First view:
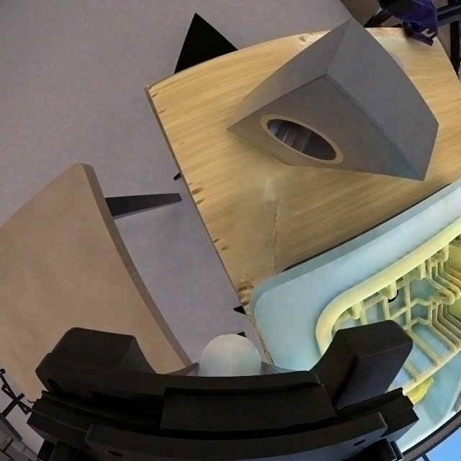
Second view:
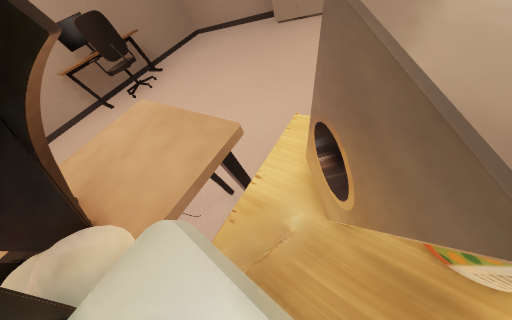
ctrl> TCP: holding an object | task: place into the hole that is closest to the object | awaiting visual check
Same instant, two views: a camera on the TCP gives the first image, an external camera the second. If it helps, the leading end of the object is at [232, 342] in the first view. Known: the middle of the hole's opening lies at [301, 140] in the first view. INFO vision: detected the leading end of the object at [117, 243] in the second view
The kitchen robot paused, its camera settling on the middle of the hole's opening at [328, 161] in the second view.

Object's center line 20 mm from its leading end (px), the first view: [230, 364]
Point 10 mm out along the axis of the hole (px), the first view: [292, 157]
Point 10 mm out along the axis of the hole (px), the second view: [307, 166]
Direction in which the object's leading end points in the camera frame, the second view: [0.79, -0.62, -0.01]
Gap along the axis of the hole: 11.53 cm
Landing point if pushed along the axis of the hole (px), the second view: [348, 194]
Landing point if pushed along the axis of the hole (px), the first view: [334, 158]
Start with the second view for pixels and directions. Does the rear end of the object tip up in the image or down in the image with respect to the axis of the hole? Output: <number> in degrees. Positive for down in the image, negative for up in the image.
24
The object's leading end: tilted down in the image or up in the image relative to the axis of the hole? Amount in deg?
24° up
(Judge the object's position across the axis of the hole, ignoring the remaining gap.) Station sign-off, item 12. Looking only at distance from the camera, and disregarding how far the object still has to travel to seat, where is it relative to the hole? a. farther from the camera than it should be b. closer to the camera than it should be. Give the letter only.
b
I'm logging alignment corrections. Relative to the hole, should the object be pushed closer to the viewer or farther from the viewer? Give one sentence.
It should be pushed farther from the viewer.
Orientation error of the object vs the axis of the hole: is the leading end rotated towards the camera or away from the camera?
Away
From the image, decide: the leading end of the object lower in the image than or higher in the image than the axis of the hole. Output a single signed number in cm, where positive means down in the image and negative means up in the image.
1.58
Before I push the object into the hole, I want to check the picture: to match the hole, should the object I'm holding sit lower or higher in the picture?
higher
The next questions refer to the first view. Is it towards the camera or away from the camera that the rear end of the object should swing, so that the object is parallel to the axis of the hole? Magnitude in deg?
13° towards
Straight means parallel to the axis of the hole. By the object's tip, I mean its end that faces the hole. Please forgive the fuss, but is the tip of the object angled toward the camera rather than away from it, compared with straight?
Yes
